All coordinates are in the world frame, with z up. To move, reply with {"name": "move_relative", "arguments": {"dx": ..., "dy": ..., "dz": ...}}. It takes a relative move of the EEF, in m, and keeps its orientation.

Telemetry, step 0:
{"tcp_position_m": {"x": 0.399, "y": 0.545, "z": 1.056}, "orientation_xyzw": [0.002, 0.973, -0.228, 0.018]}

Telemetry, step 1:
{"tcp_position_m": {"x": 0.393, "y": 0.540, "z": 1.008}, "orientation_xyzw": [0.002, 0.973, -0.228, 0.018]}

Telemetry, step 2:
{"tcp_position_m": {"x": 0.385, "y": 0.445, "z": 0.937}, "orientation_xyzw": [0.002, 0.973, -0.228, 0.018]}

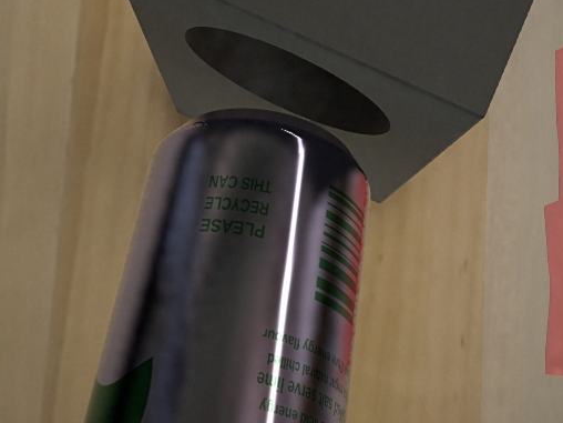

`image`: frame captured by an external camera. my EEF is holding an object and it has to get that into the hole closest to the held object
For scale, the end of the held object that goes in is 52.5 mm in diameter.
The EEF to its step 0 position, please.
{"name": "move_relative", "arguments": {"dx": 0.014, "dy": 0.100, "dz": 0.119}}
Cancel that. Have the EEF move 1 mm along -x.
{"name": "move_relative", "arguments": {"dx": -0.001, "dy": 0.000, "dz": 0.000}}
